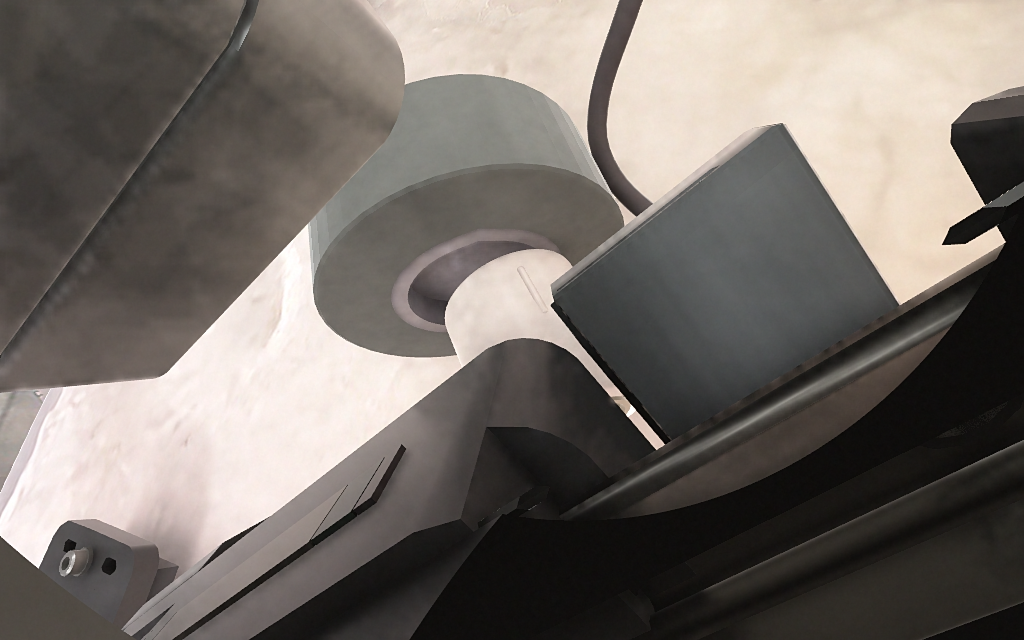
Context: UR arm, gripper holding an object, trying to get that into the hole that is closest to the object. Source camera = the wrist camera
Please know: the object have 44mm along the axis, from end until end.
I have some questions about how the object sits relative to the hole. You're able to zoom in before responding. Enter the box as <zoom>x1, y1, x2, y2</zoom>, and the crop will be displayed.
<zoom>320, 80, 640, 400</zoom>
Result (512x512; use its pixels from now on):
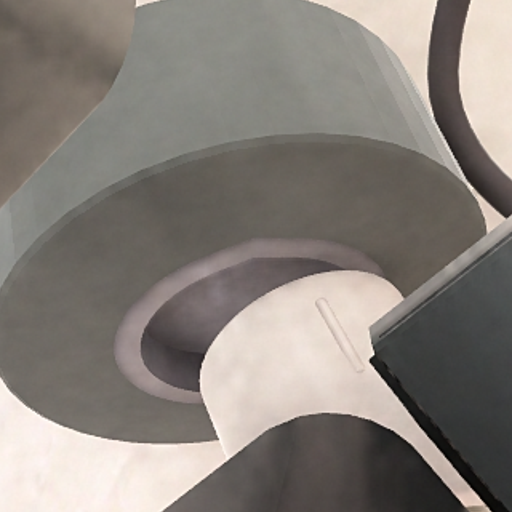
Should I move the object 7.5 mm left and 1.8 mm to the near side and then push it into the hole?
No. Tilt the object's rear end 8 deg left and 6 deg to the far side, pivoting on its leading end. Then make that move, and guide it straight in.
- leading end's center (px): (304, 351)
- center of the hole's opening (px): (256, 333)
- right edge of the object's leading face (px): (403, 308)
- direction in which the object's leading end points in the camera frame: [-0.39, -0.76, 0.53]
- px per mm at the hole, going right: 5.3
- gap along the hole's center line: 5.6 mm
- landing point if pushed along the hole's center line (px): (296, 327)
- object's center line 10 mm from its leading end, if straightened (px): (319, 397)
